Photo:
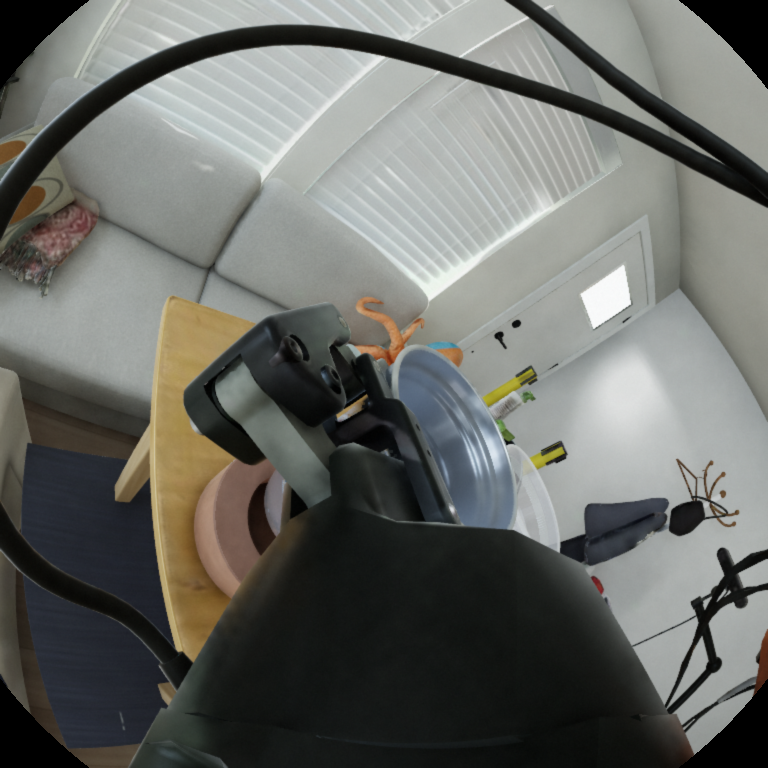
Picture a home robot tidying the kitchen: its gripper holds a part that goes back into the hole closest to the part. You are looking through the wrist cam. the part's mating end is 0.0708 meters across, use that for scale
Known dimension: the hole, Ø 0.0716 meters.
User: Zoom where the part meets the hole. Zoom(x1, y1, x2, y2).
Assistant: zoom(170, 250, 540, 620)
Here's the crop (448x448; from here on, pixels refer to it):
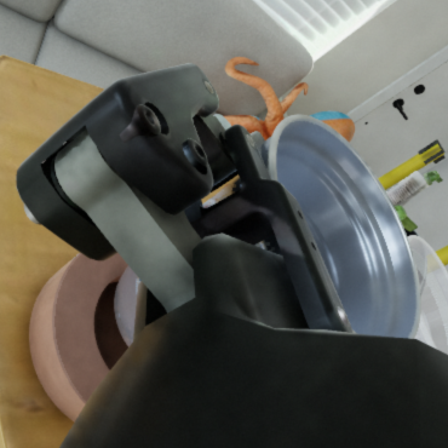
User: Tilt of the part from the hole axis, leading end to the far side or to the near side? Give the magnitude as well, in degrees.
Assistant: 1° to the far side
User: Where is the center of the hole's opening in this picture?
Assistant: (154, 332)
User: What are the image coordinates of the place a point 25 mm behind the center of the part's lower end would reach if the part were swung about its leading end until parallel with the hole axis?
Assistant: (194, 301)
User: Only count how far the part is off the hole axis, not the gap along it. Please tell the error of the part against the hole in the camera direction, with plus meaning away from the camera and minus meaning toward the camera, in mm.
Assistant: +9.4 mm
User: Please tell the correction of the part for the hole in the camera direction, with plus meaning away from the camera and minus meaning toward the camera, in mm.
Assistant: -9.4 mm
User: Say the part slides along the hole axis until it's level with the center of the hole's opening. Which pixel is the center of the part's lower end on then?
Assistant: (161, 315)
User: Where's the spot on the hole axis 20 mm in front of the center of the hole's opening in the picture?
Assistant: (175, 324)
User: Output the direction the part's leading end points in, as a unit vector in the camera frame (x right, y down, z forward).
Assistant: [-0.72, 0.48, 0.51]
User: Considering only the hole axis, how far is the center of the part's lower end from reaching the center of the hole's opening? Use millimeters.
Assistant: 4.7 mm
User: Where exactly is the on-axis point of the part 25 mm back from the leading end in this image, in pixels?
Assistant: (193, 302)
